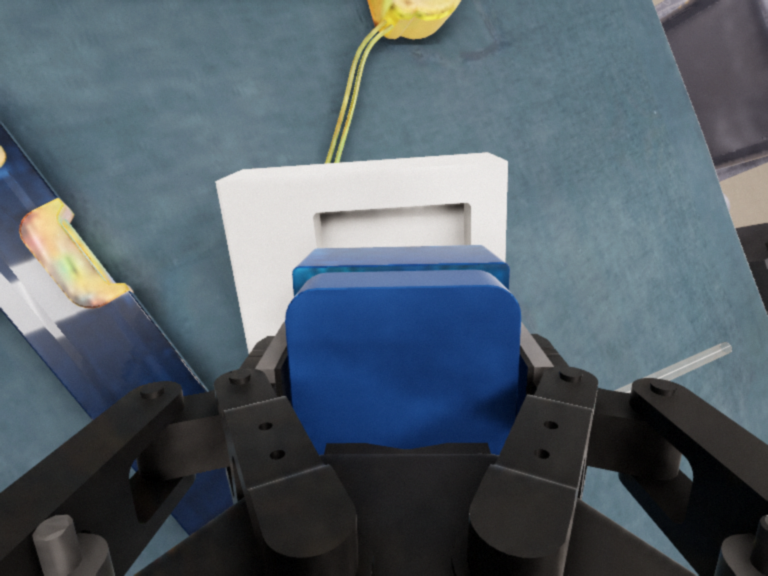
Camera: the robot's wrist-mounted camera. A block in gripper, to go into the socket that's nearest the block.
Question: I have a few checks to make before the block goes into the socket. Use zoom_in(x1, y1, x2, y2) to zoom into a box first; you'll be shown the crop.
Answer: zoom_in(250, 160, 590, 500)
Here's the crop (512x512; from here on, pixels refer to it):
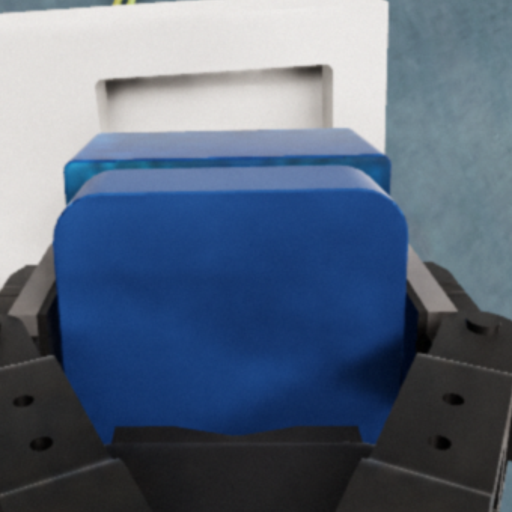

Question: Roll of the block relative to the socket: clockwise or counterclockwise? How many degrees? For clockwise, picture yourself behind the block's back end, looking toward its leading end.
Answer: clockwise, 2°

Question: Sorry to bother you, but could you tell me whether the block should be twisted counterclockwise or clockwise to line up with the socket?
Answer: Counterclockwise

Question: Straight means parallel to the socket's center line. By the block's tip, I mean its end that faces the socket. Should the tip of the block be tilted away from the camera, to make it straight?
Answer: No

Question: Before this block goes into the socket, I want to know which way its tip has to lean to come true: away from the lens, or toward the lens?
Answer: Toward the lens

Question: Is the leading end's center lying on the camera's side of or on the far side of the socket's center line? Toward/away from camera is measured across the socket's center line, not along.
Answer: far side

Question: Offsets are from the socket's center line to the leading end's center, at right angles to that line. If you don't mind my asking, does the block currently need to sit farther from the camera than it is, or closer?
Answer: closer

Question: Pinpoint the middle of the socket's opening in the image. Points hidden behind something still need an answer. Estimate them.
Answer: [219, 183]

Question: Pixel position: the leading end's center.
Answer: [225, 256]

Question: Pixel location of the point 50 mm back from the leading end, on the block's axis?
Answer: [230, 346]

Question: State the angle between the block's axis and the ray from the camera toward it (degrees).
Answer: 19°

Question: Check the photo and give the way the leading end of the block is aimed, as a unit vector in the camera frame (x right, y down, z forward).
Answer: [0.02, -0.23, 0.97]

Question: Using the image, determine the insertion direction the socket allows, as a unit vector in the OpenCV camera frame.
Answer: [0.00, -0.36, 0.93]

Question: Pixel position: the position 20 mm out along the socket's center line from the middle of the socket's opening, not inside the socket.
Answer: [221, 211]

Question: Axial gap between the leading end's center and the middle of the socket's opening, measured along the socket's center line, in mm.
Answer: 28 mm

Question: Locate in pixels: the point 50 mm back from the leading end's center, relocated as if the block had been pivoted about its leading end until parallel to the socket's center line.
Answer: [234, 378]

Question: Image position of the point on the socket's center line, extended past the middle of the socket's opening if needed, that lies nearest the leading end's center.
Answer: [222, 224]

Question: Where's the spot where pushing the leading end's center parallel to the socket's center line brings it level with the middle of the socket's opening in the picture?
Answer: [222, 212]

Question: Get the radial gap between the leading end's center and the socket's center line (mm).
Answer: 9 mm
